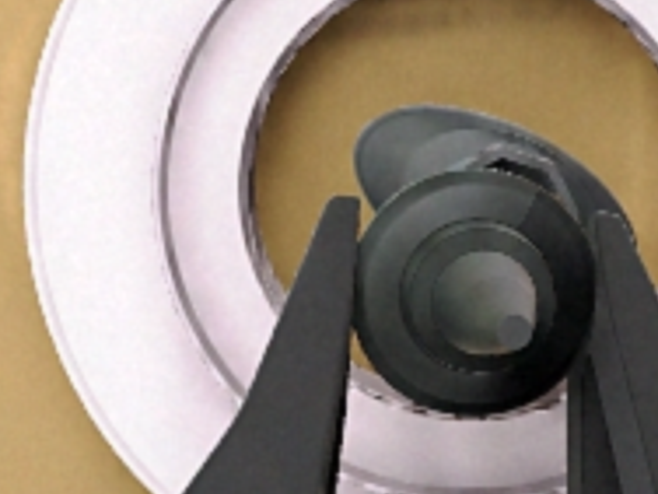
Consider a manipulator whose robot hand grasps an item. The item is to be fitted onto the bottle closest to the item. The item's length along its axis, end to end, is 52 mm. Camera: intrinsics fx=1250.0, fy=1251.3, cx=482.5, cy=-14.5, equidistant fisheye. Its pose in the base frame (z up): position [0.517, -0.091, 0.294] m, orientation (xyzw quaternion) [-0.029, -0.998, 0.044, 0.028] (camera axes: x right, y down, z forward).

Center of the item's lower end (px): (465, 284)
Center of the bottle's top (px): (506, 219)
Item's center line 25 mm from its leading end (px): (483, 302)
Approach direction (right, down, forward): [-0.05, 0.09, 0.99]
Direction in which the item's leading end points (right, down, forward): [-0.08, 0.17, 0.98]
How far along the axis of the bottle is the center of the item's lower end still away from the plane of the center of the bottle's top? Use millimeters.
Can't tell exactly from nearly end-on: roughly 32 to 51 mm. A side view would settle it.
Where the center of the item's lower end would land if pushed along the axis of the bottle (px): (454, 245)
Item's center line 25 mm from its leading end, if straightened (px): (475, 323)
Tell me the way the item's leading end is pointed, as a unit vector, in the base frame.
[0.03, 0.08, -1.00]
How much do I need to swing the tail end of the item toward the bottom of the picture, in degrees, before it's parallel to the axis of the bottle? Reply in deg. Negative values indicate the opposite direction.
5
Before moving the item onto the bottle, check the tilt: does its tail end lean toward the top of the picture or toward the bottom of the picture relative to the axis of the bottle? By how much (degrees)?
Up, 5°
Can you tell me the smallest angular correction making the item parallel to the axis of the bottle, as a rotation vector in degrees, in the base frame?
[-4, 2, 0]
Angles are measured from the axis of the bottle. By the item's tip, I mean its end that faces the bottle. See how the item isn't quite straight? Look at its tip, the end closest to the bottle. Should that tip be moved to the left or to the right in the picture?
Right
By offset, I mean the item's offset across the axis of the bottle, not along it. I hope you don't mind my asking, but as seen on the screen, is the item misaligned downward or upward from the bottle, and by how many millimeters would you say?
Downward, 4 mm
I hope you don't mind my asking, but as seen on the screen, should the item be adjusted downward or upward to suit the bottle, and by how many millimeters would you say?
Upward, 4 mm
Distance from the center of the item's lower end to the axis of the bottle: 8 mm
